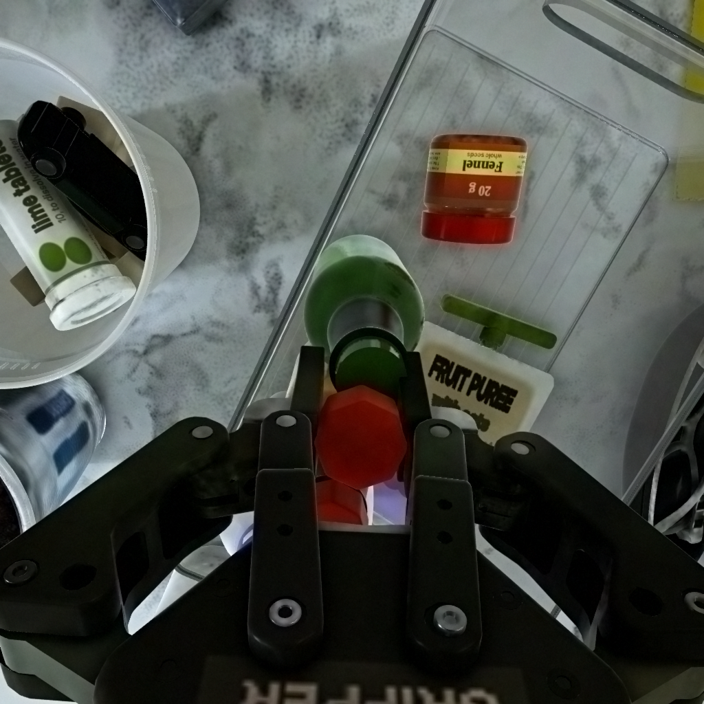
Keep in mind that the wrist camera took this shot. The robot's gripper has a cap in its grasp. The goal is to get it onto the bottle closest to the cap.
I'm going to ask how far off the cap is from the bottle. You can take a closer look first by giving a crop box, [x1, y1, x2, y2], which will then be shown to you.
[260, 340, 480, 560]
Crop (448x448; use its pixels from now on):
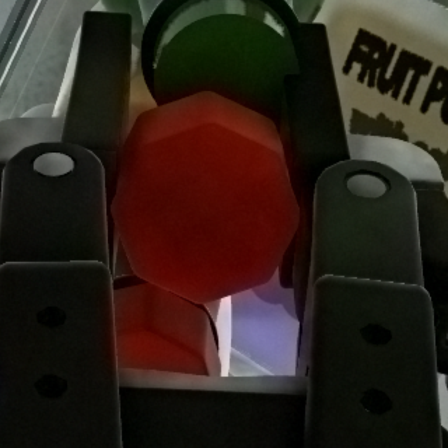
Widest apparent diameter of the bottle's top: 148 px
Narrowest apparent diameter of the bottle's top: 140 px
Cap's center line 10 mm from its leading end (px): [204, 203]
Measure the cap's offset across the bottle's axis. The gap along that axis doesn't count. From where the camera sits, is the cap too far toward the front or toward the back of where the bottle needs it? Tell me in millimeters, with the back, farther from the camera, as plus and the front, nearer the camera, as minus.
+11.4 mm
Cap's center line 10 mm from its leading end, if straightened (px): [203, 209]
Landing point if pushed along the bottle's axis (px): [201, 166]
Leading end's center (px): [202, 180]
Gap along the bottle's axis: 5.3 mm
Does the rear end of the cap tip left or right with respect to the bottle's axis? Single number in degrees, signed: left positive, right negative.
-1
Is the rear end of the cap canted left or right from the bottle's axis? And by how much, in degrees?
Right, 1 degree
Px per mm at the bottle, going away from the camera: 7.0
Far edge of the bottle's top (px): [232, 155]
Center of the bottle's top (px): [227, 85]
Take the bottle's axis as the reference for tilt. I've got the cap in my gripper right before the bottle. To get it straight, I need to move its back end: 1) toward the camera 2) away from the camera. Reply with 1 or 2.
2
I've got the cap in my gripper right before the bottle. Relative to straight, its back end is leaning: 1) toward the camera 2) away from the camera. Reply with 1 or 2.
1
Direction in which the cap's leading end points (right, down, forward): [-0.02, -0.18, 0.98]
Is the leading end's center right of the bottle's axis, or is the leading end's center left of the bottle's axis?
Left
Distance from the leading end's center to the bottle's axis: 12.2 mm
